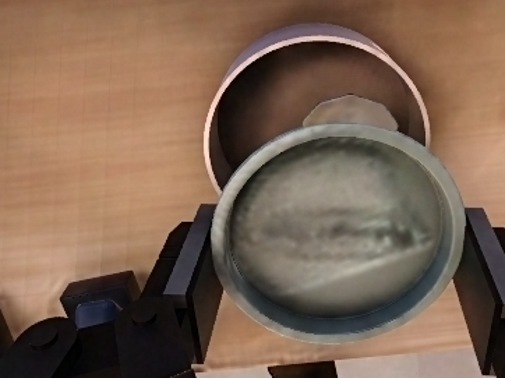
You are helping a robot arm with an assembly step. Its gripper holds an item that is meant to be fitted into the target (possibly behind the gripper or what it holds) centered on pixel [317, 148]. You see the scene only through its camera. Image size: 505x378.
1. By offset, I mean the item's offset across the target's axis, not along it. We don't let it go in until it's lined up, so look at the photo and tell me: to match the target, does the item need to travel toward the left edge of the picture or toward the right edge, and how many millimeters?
Toward the left edge, 1.3 mm
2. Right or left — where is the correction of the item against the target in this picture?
Left
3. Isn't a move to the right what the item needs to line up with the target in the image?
No
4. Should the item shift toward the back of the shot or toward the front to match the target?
Toward the front
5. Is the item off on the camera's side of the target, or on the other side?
the other side
